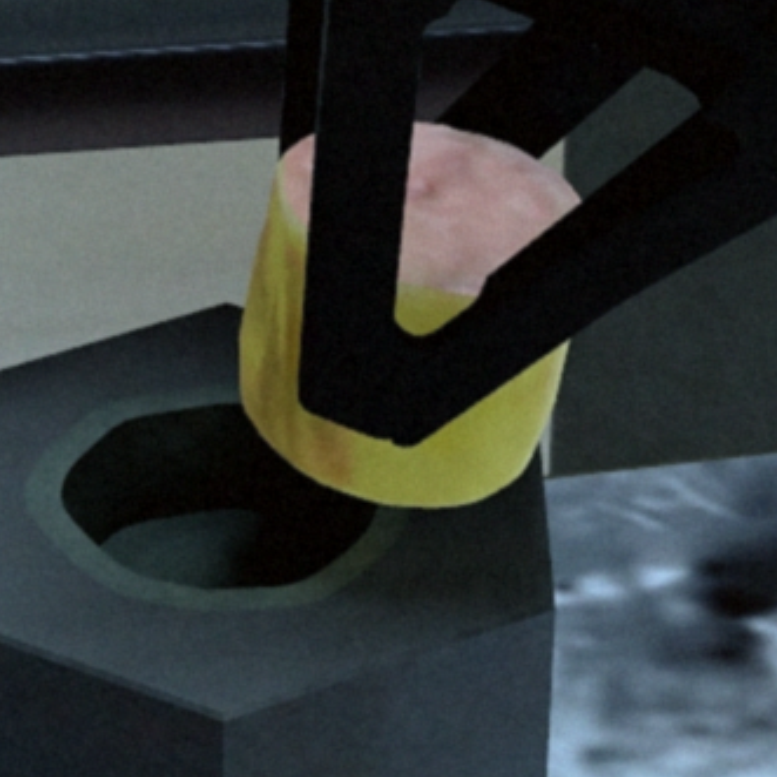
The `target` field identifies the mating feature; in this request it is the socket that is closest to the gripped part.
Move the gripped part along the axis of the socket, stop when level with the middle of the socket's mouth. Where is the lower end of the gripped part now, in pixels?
(383, 536)
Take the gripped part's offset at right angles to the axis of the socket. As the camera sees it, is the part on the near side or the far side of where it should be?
the near side
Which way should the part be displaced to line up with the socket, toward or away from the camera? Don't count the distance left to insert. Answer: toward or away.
away
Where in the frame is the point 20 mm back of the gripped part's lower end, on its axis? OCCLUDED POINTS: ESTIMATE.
(419, 289)
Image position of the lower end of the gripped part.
(386, 433)
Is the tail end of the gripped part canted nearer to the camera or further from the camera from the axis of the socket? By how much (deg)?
Further, 1°
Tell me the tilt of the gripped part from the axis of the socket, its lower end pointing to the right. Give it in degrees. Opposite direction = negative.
-10
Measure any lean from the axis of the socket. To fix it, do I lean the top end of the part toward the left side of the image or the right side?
Left side
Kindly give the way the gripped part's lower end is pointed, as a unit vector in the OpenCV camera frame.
[-0.17, 0.85, 0.50]
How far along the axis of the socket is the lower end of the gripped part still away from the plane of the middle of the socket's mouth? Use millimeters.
14.7 mm
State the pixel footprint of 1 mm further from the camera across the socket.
4.7
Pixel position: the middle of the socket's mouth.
(225, 494)
